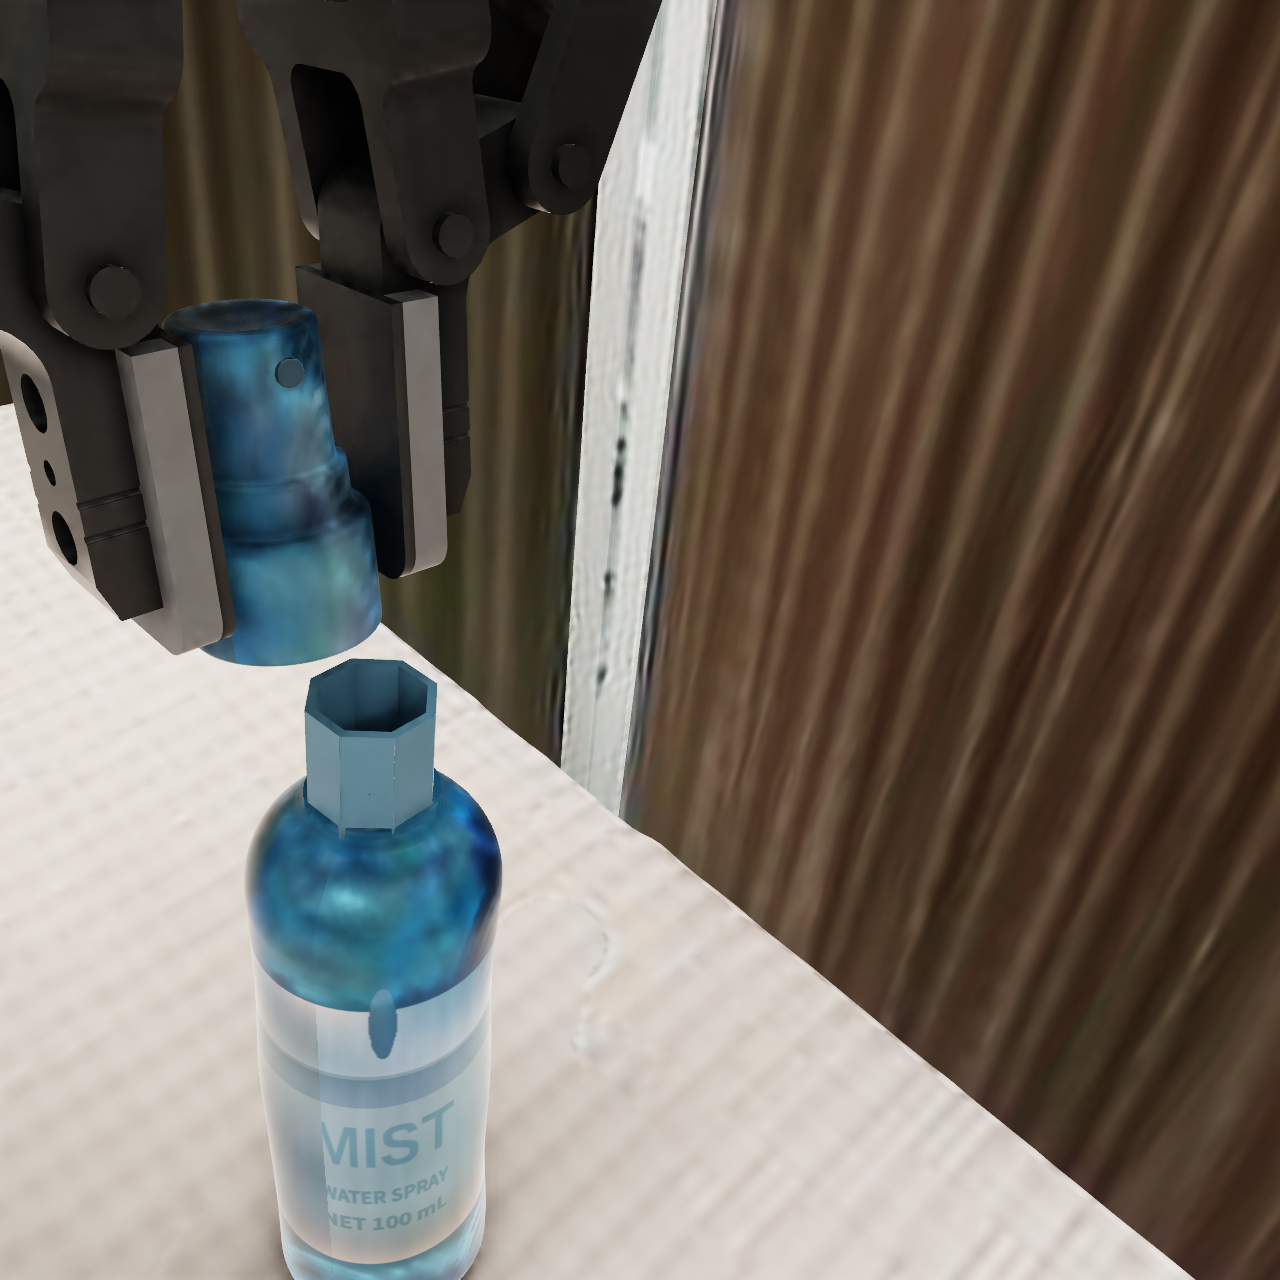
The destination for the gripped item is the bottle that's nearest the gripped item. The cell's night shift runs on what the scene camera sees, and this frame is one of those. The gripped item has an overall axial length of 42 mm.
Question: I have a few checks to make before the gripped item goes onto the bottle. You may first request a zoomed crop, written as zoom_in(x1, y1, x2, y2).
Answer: zoom_in(50, 150, 680, 780)
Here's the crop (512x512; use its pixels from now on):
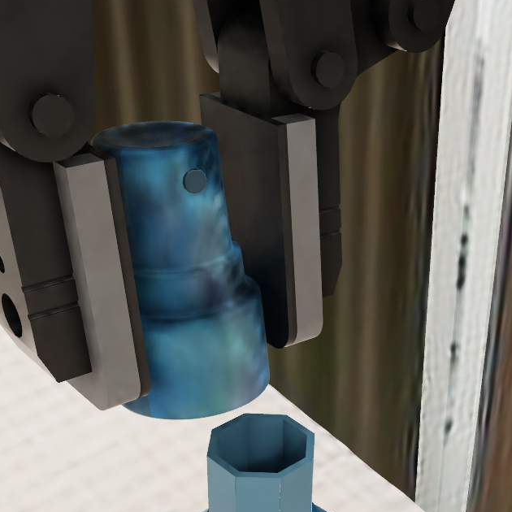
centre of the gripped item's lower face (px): (193, 386)
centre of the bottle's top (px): (261, 443)
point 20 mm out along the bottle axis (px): (260, 345)
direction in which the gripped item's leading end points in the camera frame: [-0.03, 0.87, 0.49]
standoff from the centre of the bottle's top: 12 mm
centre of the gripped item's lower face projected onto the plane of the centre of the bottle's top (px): (196, 442)
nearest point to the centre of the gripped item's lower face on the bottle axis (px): (260, 388)

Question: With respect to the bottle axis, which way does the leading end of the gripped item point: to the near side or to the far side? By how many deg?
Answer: 7 degrees to the near side

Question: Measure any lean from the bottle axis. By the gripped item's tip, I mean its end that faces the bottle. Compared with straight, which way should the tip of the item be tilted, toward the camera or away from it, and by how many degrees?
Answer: Away from the camera, 7°

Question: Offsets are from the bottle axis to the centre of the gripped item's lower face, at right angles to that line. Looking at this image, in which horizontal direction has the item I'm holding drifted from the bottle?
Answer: To the left.

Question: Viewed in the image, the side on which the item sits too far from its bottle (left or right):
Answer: Left

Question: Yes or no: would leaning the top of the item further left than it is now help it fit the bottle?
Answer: no

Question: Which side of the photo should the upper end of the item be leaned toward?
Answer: The right.
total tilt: 7 degrees
